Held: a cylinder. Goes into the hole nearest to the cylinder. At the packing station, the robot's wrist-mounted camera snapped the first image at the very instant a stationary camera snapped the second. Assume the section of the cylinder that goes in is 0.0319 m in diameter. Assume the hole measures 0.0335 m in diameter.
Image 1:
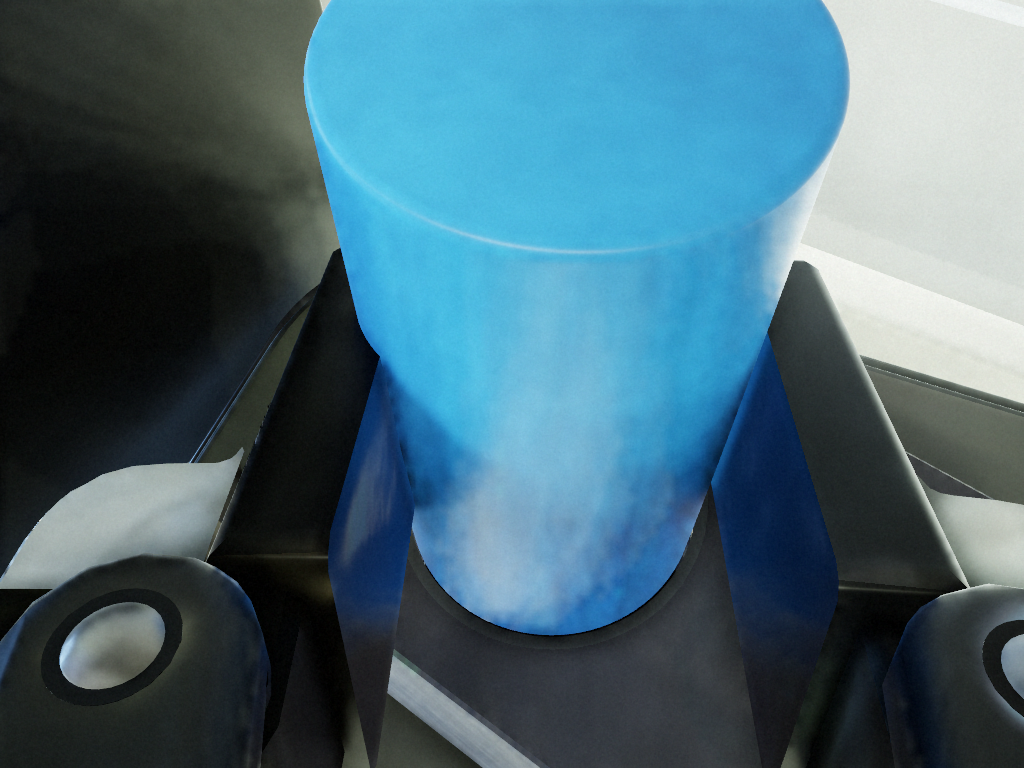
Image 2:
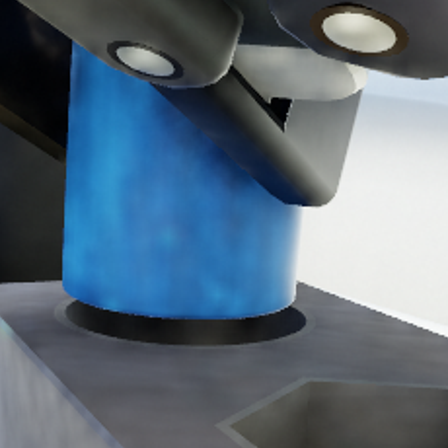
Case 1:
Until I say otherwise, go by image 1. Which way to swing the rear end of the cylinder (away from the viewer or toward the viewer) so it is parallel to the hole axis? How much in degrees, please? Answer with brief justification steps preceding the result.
Lower end at (551, 499)
50 mm back along its center line: (568, 180)
If it were straight, that would be at (560, 185)
The difference has a component of 5.0 px away from the viewer
At about 11.2 px/mm, that's 5.0 / 11.2 = 0.4 mm
Its rear end leans asin(0.4 / 50) = 0° that way
So: 0 degrees
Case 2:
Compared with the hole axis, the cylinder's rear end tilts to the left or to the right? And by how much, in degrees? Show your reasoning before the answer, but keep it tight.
Lower end at (551, 499)
50 mm back along its center line: (568, 180)
If it were straight, that would be at (560, 185)
The difference has a component of 8.0 px to the right
At about 15.14 px/mm, that's 8.0 / 15.14 = 0.5 mm
Its rear end leans asin(0.5 / 50) = 1° that way, so its lower end points to the left
So: 1 degree right
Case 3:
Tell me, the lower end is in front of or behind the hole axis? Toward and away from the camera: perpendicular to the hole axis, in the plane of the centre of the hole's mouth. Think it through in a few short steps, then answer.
Image 1: lower end at (551, 499), hole at (552, 494)
Image 2: lower end at (180, 292), hole at (187, 312)
Let g be the gap along the axis, d the offset away from image 1's camera, and s the offset to the right in image 1
s ≈ -0.1 mm
In image 1 it looks -0.5 mm out along the axis: 0.42 g + 0.91 d = -0.5
In image 2 it looks 2.7 mm out along the axis: 0.97 g + 0.21 d - 0.12 s = 2.7
Solving: g = 3.2 mm, d = -2.0 mm
So: in front
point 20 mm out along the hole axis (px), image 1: (555, 409)
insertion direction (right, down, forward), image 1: [0.02, 0.52, 0.85]
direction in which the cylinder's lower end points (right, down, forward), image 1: [0.01, 0.53, 0.85]
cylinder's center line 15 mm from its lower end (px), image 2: (187, 183)
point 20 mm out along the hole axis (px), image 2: (195, 169)
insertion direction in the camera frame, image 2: [-0.07, 0.98, 0.16]
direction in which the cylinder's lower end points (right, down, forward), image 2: [-0.08, 0.98, 0.16]
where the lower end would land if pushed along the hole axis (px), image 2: (179, 315)
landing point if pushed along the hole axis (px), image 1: (551, 510)
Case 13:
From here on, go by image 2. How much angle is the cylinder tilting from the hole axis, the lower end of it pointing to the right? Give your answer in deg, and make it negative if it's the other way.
-1
